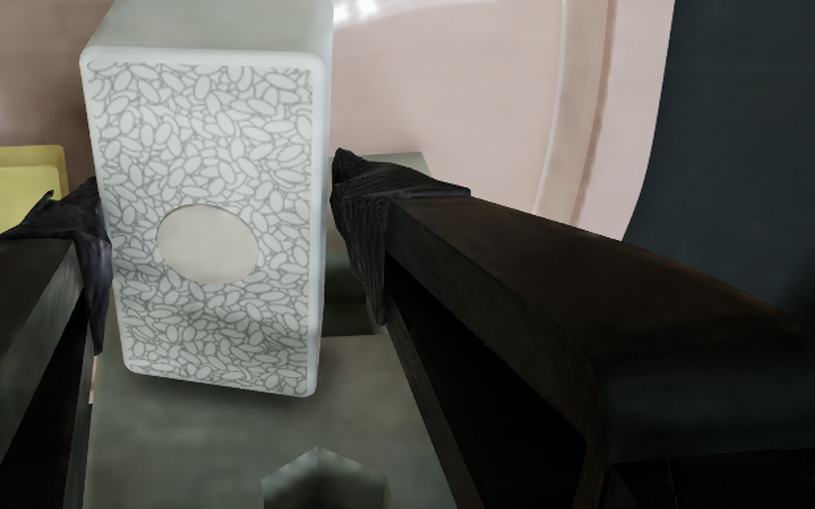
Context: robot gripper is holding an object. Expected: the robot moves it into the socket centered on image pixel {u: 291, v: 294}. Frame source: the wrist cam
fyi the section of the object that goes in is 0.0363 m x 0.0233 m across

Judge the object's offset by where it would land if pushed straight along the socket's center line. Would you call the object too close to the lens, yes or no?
Yes
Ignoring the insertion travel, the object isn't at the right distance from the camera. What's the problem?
It's too close to the camera.
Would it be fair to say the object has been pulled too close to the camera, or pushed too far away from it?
pulled
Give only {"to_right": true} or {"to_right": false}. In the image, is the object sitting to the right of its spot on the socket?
{"to_right": false}
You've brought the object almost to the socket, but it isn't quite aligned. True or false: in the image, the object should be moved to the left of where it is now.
False
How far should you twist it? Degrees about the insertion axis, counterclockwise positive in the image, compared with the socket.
+13
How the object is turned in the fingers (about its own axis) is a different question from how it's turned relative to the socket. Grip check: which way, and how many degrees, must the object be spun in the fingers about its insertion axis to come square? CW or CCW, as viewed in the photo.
CCW 15°
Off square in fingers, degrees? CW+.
+15°
